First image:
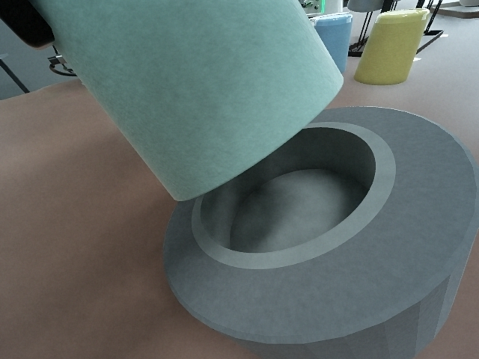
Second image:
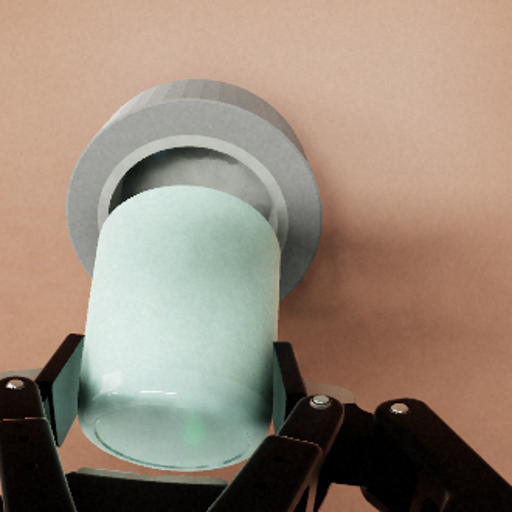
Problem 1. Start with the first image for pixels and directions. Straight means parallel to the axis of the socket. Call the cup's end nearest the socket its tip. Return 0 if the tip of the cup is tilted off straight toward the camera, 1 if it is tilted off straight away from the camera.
0
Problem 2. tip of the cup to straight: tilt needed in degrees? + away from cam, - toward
+11°
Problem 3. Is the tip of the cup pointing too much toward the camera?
Yes
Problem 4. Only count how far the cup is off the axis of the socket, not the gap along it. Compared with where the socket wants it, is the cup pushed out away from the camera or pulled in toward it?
Pushed out
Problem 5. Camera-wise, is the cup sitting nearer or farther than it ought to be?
farther
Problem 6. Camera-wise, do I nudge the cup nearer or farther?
nearer
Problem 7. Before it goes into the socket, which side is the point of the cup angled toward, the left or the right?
It's angled toward the right.
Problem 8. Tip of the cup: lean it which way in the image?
Left
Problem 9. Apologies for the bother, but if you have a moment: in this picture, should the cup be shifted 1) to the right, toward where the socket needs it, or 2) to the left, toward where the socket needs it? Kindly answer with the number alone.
1
